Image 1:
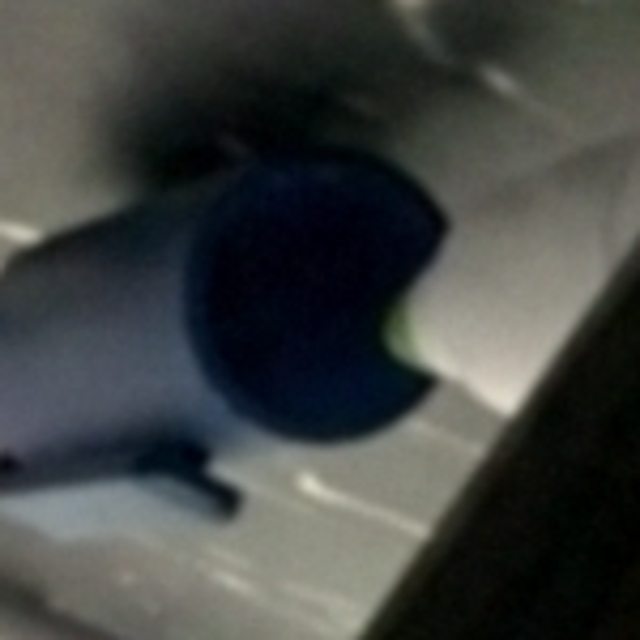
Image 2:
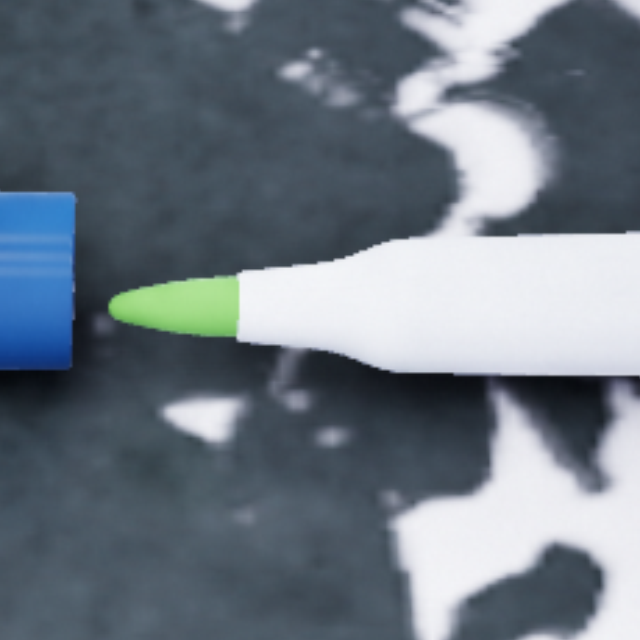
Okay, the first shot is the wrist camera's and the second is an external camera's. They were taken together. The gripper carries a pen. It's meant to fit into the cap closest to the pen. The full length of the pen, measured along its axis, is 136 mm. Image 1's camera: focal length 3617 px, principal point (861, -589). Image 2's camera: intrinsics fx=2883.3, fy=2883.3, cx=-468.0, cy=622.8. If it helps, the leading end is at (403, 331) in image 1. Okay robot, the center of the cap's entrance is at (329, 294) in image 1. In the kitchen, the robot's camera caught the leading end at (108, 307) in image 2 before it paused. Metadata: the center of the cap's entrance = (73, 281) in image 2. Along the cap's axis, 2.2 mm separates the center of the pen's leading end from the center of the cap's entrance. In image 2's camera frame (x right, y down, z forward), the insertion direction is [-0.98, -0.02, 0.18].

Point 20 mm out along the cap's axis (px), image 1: (501, 248)
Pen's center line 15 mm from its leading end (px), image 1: (532, 300)
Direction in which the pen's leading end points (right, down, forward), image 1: [-0.39, 0.29, 0.87]
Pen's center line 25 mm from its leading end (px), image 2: (538, 304)
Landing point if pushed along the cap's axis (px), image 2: (72, 307)
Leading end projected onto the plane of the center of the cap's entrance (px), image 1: (385, 335)
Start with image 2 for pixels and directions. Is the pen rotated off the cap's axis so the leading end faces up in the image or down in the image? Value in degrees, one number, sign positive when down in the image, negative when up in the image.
+1
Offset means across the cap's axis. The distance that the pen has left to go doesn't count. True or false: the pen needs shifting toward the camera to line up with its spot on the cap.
False
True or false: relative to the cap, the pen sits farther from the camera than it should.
False
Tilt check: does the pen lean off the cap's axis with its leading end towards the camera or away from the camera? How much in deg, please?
0°
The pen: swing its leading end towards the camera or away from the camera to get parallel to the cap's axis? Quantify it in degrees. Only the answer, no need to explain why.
0°
